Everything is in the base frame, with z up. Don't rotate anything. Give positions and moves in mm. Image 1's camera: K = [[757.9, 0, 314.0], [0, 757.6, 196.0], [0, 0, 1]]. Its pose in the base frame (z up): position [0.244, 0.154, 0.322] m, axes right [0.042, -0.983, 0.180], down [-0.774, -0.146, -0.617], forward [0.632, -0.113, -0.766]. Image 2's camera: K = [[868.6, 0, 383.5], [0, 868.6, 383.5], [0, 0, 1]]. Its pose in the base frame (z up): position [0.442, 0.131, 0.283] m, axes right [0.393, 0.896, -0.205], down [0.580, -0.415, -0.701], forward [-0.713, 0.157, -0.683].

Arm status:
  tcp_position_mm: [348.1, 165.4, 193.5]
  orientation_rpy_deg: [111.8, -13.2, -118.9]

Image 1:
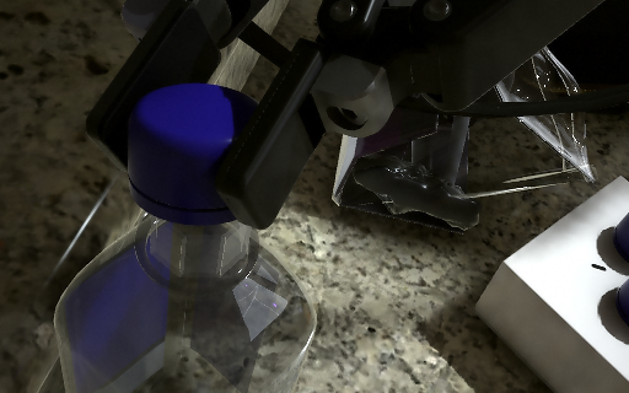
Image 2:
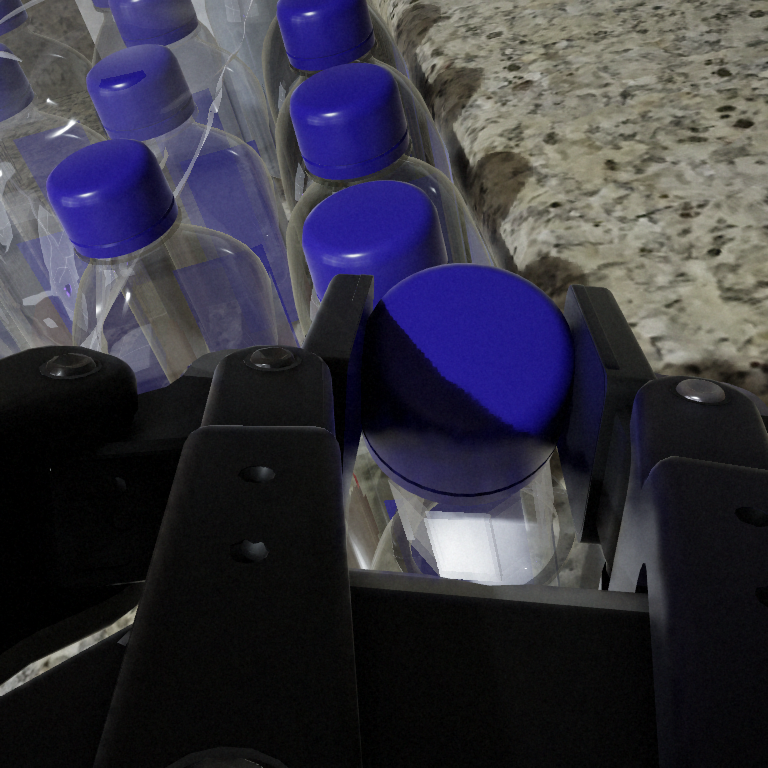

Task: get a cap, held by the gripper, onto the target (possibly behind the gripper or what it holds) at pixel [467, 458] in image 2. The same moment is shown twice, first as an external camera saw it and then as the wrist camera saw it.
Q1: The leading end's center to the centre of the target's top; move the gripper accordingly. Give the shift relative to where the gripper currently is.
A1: [2.6, -1.1, -7.3]

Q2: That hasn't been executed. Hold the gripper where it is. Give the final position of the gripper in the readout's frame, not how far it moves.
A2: [348.1, 165.4, 193.5]
